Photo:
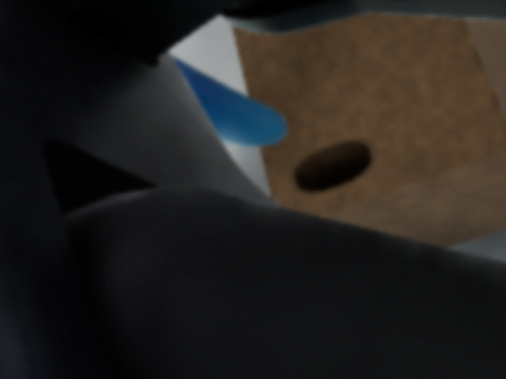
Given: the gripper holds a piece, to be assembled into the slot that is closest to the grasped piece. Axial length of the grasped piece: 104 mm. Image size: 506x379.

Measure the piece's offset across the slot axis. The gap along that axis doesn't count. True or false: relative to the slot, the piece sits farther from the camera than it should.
True
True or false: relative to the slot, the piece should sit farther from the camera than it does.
False
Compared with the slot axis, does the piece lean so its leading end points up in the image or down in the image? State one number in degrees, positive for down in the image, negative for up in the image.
0
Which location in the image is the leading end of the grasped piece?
(275,138)
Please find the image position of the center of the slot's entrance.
(332,166)
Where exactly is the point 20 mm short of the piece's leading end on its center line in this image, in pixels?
(214,108)
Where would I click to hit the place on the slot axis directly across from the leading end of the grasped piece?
(303,152)
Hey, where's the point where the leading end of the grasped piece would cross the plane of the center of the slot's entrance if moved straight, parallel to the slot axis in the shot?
(304,152)
